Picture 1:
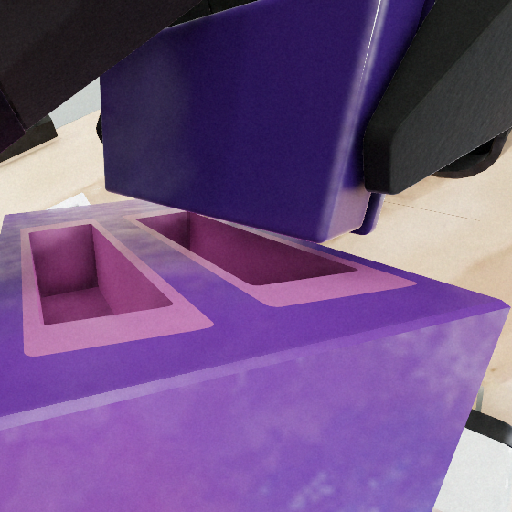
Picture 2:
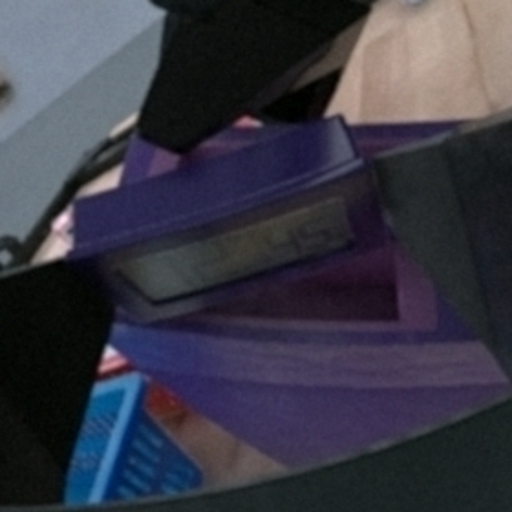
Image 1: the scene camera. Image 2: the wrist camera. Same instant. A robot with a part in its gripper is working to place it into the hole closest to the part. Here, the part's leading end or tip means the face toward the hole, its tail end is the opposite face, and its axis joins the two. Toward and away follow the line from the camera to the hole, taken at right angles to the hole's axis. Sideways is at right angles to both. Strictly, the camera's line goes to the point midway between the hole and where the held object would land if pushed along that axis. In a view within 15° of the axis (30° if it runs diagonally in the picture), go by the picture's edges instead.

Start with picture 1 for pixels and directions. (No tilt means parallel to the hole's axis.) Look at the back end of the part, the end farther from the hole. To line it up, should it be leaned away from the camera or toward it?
Away
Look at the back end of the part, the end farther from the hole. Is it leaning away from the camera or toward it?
Toward it
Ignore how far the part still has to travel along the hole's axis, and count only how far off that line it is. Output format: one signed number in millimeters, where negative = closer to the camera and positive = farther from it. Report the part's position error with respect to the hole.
-3
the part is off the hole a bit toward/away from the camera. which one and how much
toward, 3 mm
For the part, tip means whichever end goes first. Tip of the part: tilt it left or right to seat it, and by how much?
Right by 3°
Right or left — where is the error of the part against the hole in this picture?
Left
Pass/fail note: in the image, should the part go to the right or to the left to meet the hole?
To the right
